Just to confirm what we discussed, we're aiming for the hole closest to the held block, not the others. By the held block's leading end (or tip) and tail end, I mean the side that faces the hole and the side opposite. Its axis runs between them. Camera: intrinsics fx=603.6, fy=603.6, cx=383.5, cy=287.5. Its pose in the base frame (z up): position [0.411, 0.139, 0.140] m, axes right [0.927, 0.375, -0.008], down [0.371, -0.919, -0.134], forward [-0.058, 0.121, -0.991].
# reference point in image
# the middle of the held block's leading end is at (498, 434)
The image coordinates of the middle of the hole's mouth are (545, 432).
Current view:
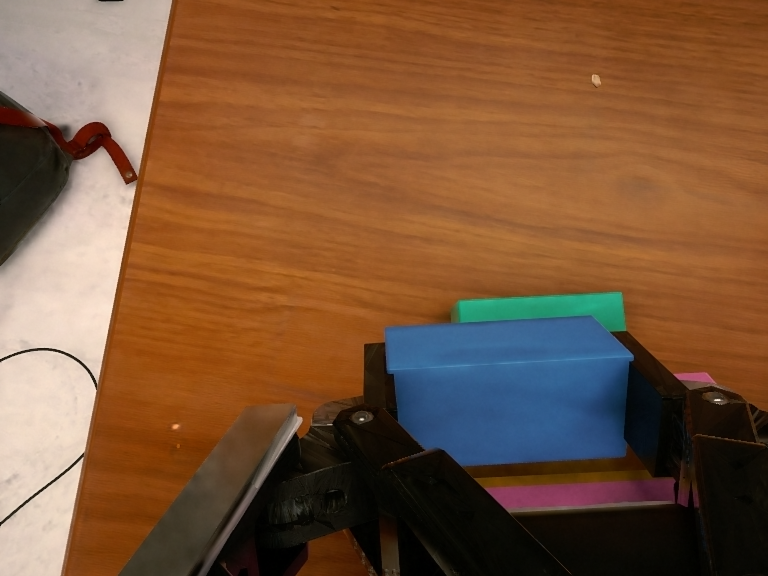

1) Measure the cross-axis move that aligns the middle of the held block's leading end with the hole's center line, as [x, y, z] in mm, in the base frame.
[12.1, 8.3, -3.7]

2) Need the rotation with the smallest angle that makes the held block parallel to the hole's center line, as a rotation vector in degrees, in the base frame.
[8, 3, 0]

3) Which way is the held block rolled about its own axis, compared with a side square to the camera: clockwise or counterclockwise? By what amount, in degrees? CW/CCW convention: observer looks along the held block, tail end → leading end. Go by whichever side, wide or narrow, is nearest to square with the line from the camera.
12° counterclockwise

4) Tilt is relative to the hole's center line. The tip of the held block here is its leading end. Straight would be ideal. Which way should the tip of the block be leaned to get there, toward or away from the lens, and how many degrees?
Away from the lens, 8°

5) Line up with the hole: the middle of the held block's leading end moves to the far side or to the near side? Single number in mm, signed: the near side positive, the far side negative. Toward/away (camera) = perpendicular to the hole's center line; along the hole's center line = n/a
-8.1

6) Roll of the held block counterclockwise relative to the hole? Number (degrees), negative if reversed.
1

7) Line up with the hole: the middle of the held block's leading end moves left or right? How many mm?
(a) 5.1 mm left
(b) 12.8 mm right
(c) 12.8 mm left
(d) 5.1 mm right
b

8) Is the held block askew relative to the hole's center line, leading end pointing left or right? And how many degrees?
2° right

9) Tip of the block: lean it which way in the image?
Left

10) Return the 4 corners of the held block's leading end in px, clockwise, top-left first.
(388, 415), (587, 403), (627, 458), (392, 471)

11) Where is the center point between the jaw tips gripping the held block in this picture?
(490, 362)

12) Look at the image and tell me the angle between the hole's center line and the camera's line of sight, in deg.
52

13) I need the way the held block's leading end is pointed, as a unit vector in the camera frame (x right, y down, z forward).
[0.05, 0.95, 0.30]

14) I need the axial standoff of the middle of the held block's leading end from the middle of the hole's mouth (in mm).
3.8

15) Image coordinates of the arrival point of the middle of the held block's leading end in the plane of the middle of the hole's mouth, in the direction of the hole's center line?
(497, 445)

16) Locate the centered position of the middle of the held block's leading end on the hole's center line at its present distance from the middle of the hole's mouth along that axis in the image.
(546, 422)

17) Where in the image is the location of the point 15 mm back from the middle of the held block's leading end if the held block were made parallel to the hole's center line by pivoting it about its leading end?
(500, 390)
